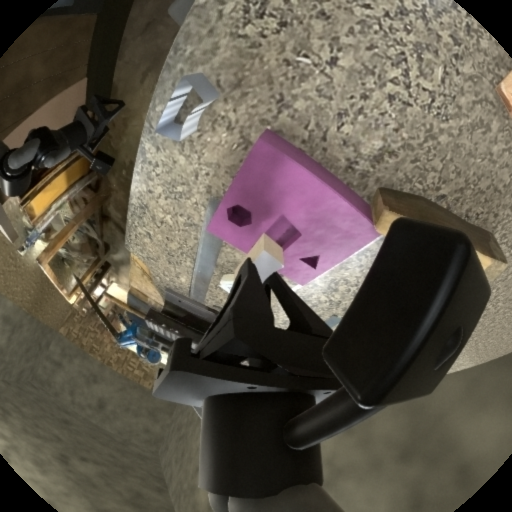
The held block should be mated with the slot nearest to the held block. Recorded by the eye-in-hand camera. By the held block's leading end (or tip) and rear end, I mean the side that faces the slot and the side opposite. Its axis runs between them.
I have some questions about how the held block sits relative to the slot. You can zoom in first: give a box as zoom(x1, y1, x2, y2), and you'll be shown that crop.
zoom(220, 200, 320, 300)
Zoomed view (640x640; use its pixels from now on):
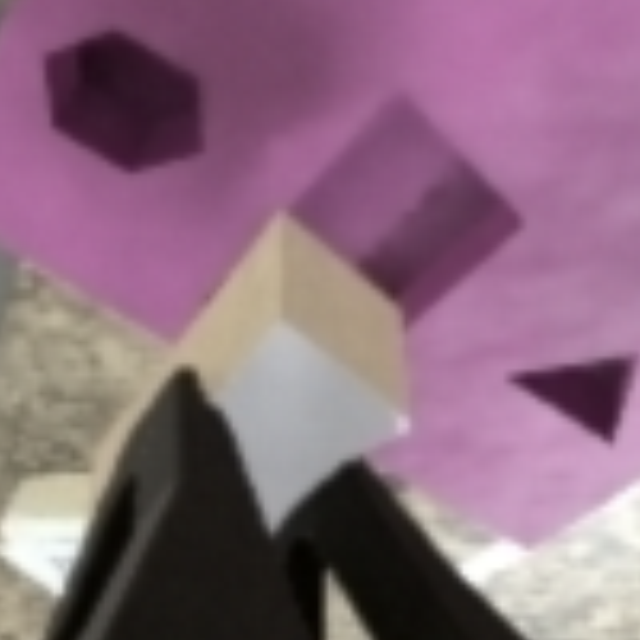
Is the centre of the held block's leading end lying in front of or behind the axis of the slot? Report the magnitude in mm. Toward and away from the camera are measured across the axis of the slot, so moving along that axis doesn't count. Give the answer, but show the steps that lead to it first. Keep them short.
Leading end at (252, 372), slot at (366, 254)
Gap along the axis ≈ 22.3 mm
Pushed straight in, it lands at (296, 249)
Its miss has a component of 17.8 px away from the viewer
Scale that way ≈ 5.21 px/mm
Offset = 17.8 / 5.21 = 3.4 mm
Answer: Behind, 3.4 mm
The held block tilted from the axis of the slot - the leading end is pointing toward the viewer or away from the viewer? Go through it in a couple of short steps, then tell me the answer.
If it were straight, the held block would be seen about 52° from end-on
It's seen about 46° from end-on
Its rear end leans 52 - 46 = 6° toward the viewer, so its leading end points away from the viewer
Answer: Away
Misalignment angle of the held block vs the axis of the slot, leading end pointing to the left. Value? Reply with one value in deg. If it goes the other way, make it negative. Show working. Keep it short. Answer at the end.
Leading end at (252, 372)
10 mm back along its center line: (250, 432)
If it were straight, that would be at (229, 433)
The difference has a component of 19.5 px to the right
At about 8.38 px/mm, that's 19.5 / 8.38 = 2.3 mm
Its rear end leans asin(2.3 / 10) = 13° that way, so its leading end points to the left
Answer: 13
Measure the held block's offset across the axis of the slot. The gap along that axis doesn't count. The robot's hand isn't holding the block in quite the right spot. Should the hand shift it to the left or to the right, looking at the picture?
It should shift it to the right.
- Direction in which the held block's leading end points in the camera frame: [0.02, -0.71, 0.70]
